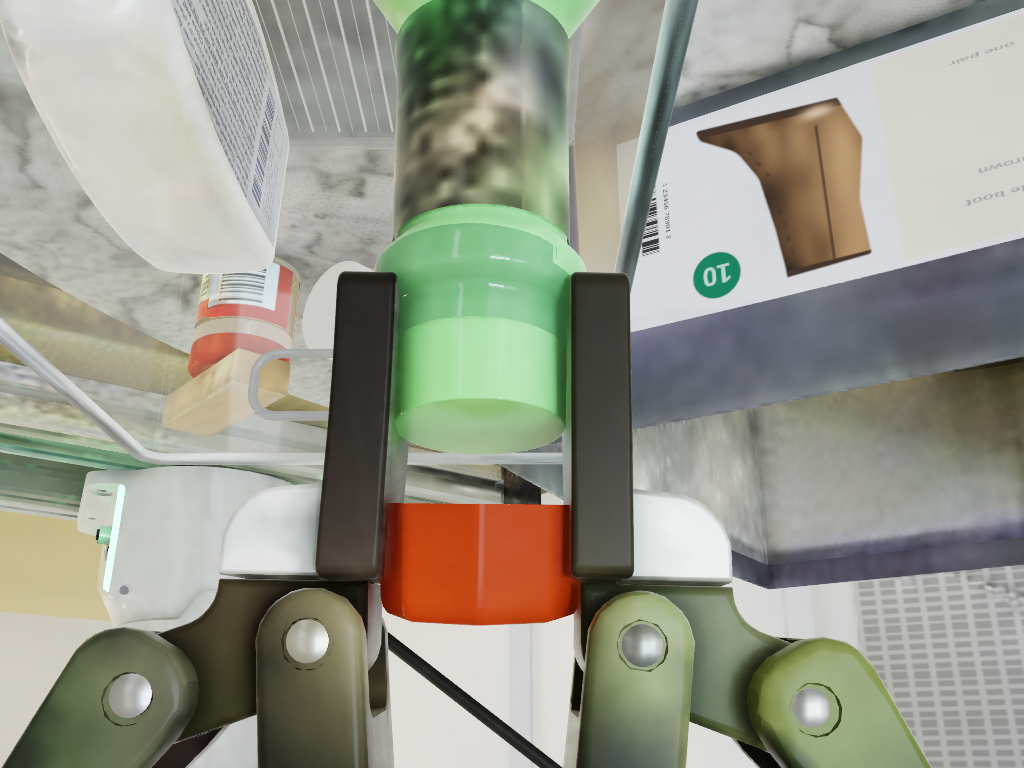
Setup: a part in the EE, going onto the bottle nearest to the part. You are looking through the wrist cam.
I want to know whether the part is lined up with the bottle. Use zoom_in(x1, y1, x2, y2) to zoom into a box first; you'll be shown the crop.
zoom_in(340, 380, 710, 750)
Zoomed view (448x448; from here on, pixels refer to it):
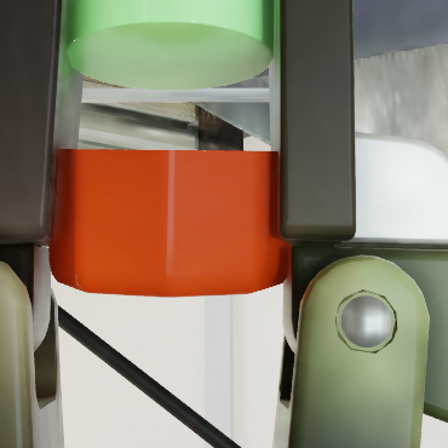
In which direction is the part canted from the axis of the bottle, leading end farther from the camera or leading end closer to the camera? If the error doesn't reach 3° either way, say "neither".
closer
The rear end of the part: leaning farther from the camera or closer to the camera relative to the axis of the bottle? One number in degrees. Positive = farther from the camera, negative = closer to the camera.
15
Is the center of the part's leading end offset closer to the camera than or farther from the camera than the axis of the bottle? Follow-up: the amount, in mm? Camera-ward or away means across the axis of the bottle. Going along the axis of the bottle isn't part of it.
0.2 mm farther
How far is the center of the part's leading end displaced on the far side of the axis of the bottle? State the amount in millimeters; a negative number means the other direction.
0.2
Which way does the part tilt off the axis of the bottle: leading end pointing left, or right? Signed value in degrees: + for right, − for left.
0
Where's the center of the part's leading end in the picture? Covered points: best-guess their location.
(171, 149)
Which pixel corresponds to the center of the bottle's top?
(169, 59)
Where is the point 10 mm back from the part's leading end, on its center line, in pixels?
(170, 249)
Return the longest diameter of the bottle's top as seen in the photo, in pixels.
208
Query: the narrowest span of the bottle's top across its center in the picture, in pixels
70
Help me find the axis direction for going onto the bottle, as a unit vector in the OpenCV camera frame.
[0.00, -0.93, 0.37]
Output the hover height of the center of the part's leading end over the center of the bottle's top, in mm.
9.6
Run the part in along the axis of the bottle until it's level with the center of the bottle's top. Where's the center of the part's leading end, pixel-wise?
(172, 60)
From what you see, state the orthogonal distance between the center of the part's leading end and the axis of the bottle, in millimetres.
0.4
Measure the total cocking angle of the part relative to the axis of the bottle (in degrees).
15
